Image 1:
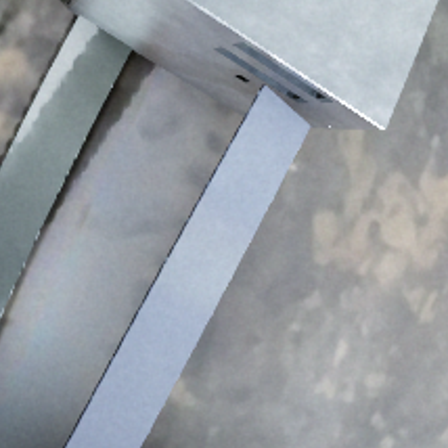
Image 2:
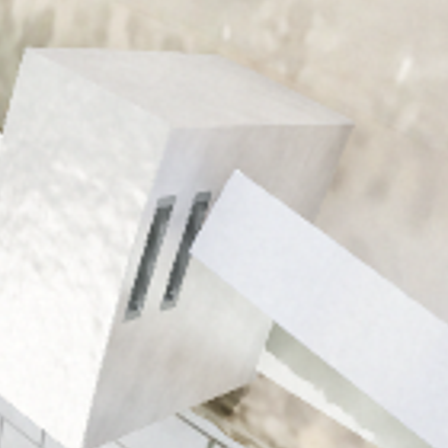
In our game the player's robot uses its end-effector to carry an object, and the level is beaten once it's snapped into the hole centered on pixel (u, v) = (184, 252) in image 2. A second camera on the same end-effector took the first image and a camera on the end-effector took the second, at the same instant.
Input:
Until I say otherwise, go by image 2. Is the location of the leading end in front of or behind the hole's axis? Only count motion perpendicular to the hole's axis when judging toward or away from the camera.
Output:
In front
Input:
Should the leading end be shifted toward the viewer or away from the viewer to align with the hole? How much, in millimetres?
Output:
Away, 3 mm
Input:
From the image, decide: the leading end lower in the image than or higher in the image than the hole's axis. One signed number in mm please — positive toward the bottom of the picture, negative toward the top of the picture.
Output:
-10
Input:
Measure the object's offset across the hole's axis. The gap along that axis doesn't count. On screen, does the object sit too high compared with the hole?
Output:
Yes
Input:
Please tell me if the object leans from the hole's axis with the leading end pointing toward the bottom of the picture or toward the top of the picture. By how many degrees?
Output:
Up, 6°
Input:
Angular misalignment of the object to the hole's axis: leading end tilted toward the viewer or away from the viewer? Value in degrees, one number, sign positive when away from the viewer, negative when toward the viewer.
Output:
+1
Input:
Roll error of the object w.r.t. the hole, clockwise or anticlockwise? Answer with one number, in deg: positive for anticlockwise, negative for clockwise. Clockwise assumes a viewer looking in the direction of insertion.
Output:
-12
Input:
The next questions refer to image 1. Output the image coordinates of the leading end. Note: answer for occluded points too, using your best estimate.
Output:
(287, 105)
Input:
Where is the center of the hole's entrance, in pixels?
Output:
(262, 76)
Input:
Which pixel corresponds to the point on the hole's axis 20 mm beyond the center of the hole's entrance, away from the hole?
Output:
(227, 146)
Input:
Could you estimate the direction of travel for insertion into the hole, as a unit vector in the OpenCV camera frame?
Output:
[0.41, -0.87, 0.27]
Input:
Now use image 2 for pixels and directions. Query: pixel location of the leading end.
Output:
(212, 211)
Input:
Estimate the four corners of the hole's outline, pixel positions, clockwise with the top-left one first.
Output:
(194, 202), (208, 200), (176, 299), (162, 303)
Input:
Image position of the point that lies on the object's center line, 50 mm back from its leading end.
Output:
(392, 349)
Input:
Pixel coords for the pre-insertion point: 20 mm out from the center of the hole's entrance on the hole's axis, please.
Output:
(255, 296)
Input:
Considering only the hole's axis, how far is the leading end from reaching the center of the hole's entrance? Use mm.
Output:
3 mm
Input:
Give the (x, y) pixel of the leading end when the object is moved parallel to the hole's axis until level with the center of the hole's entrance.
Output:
(203, 206)
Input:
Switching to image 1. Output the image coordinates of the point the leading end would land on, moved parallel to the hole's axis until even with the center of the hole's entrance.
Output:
(291, 96)
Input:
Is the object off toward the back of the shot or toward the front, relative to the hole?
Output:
Toward the back
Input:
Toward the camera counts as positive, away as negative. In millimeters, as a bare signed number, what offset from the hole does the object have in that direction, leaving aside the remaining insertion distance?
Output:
-6
